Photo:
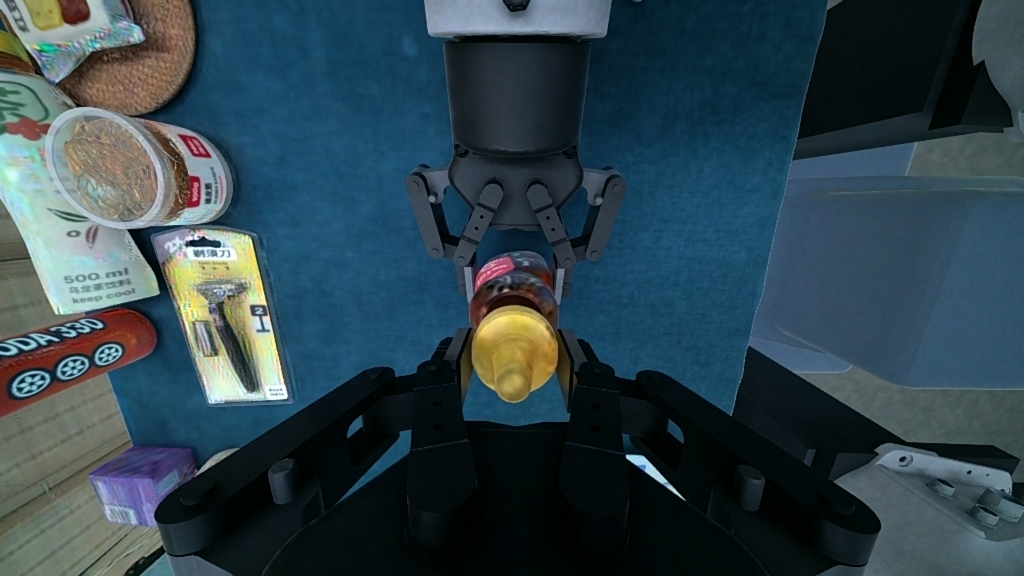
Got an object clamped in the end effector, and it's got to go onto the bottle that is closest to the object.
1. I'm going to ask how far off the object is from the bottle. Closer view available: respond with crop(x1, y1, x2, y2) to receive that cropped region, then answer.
crop(420, 280, 580, 440)
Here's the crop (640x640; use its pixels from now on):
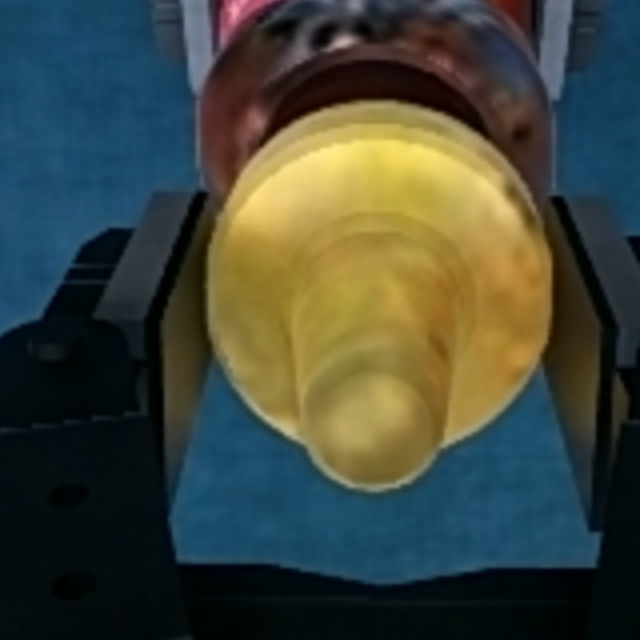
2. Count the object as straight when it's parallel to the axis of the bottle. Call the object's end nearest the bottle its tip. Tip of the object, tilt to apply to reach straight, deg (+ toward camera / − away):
7°
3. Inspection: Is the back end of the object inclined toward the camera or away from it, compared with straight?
The back end is inclined 7° toward the camera.
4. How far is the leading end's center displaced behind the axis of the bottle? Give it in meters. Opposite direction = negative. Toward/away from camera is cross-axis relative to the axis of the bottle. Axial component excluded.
0.0001
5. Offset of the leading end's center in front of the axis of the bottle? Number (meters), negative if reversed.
-0.0001
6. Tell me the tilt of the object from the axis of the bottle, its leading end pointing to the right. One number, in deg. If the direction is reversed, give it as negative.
0
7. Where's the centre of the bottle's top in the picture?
(375, 199)
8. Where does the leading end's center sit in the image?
(379, 259)
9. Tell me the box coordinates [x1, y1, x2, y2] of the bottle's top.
[248, 77, 503, 315]
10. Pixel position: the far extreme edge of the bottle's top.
(374, 316)
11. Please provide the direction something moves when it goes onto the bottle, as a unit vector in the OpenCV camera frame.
[0.01, -0.26, 0.97]
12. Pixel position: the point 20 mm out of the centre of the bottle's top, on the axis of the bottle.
(374, 260)
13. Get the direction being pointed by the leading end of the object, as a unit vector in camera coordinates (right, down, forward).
[0.01, -0.13, 0.99]
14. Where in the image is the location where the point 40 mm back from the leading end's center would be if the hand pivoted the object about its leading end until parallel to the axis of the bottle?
(378, 437)
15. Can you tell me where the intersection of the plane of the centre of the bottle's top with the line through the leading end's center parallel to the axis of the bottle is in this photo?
(379, 200)
